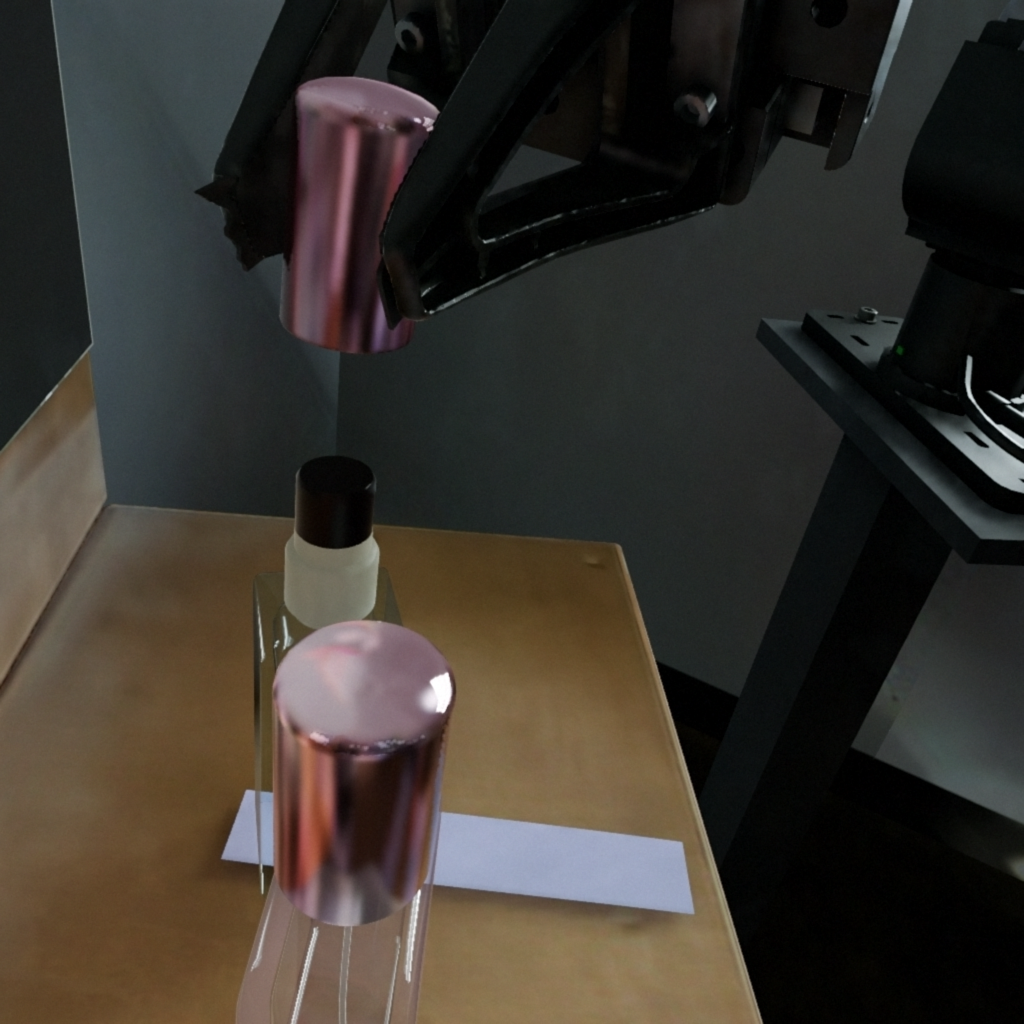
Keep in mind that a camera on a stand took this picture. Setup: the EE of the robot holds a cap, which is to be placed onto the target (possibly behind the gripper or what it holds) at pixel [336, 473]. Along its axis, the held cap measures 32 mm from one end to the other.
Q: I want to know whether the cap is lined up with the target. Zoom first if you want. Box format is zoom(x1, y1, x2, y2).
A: zoom(110, 0, 730, 620)
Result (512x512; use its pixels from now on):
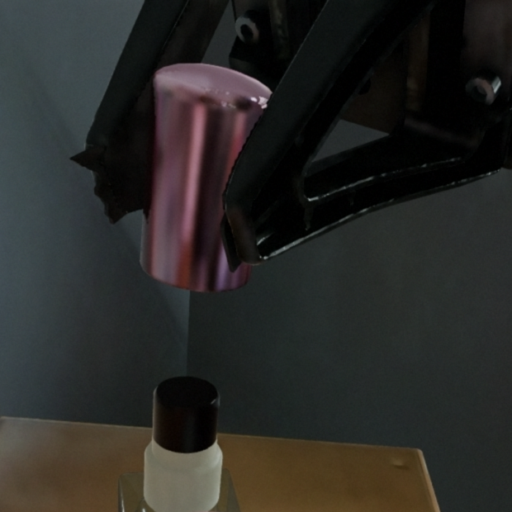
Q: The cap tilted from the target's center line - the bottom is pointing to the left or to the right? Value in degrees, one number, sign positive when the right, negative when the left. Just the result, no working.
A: -3
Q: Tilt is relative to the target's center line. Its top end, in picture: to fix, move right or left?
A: left
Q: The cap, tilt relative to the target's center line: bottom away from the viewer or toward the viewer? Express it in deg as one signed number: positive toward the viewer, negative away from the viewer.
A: 0
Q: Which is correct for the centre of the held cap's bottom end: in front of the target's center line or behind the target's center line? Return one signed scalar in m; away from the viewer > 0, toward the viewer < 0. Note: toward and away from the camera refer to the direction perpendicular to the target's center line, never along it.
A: -0.0006
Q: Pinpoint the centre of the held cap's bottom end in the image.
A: (196, 269)
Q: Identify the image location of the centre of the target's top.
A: (187, 391)
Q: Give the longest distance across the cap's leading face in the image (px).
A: 112
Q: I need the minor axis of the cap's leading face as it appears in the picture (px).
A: 42
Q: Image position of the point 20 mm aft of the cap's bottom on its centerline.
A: (208, 151)
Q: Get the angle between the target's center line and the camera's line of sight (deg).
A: 59
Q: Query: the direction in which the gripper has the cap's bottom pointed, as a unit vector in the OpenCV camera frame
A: [-0.20, 0.82, 0.53]
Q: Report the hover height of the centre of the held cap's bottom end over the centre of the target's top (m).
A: 0.0252
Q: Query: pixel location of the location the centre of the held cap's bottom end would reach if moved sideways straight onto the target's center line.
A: (192, 267)
